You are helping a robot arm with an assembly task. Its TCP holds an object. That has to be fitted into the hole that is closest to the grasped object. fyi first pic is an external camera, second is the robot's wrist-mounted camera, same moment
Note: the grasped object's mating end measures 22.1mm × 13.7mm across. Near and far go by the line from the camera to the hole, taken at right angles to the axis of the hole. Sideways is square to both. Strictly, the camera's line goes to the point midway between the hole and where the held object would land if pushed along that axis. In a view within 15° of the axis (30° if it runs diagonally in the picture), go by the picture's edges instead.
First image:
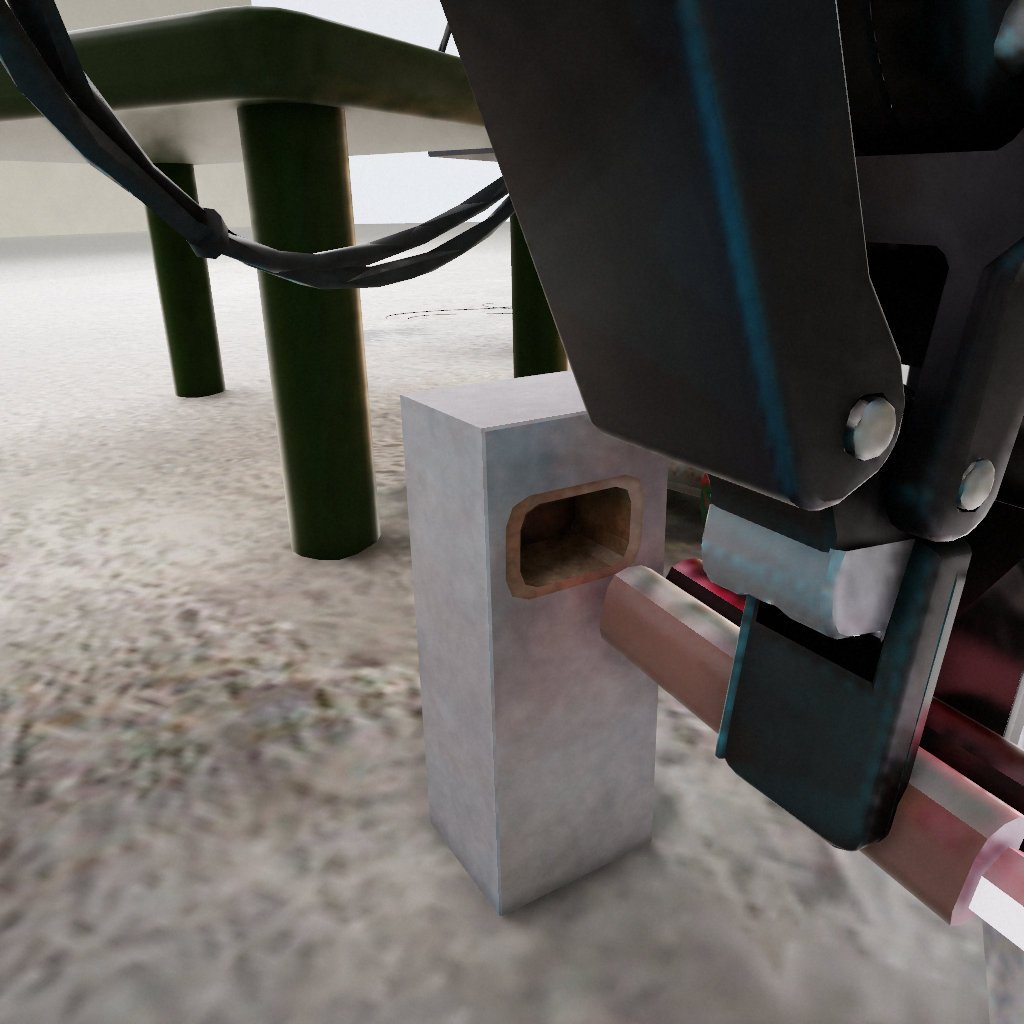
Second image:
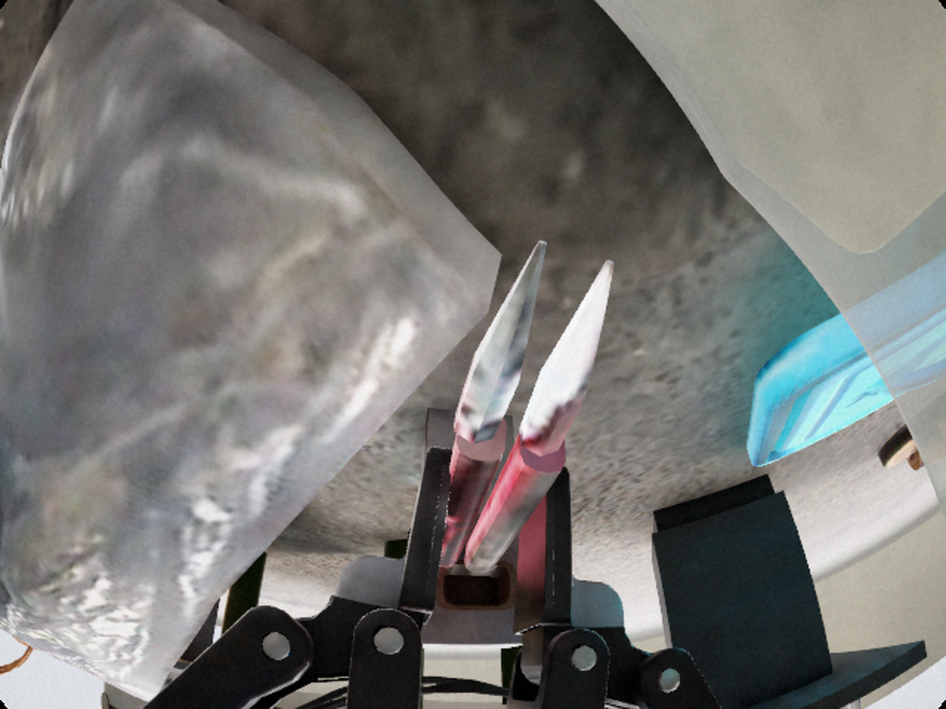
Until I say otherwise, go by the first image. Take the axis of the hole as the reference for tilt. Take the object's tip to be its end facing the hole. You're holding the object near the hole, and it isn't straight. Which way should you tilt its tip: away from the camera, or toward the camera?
away

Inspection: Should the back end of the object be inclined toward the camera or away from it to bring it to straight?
The back end should be inclined 2° toward the camera.

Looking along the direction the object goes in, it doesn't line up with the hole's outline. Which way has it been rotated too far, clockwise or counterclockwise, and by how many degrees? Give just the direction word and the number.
clockwise 7

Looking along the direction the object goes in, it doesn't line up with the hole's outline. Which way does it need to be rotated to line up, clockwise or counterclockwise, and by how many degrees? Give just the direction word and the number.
counterclockwise 7

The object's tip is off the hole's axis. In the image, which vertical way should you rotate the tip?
Down

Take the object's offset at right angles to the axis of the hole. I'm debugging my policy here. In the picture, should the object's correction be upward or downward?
Upward

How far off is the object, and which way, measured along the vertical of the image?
3.0 mm toward the bottom

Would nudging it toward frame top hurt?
No

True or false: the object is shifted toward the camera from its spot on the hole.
False

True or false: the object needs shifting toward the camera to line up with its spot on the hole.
True
